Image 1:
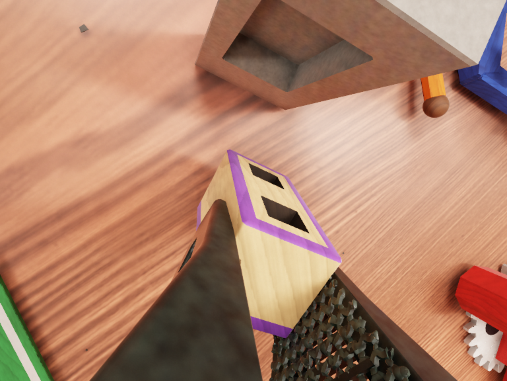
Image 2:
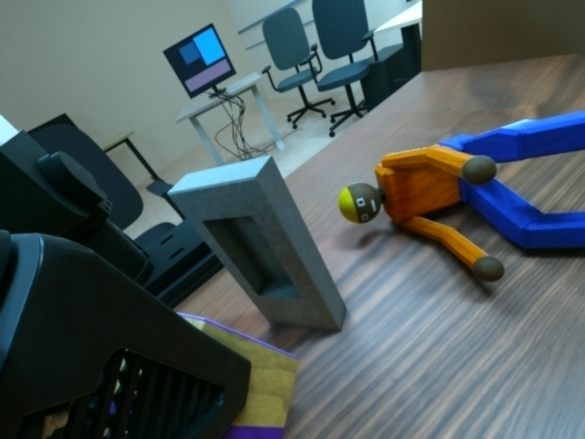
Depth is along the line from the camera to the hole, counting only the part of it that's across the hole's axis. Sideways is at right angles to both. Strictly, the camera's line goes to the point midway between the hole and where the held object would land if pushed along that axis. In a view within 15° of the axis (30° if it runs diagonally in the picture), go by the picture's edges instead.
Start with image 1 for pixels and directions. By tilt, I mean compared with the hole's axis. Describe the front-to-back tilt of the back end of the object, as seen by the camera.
Leaning away from the camera
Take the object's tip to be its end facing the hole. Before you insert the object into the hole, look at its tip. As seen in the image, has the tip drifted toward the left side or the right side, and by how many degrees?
The right side, 7 degrees
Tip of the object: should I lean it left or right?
Left.
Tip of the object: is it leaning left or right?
Right.
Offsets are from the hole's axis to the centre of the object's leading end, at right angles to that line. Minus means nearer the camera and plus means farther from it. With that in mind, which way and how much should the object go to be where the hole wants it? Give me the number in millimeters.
+1 mm
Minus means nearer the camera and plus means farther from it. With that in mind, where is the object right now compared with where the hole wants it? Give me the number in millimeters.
-1 mm
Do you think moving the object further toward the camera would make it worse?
Yes
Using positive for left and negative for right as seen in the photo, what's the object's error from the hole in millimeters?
-16 mm
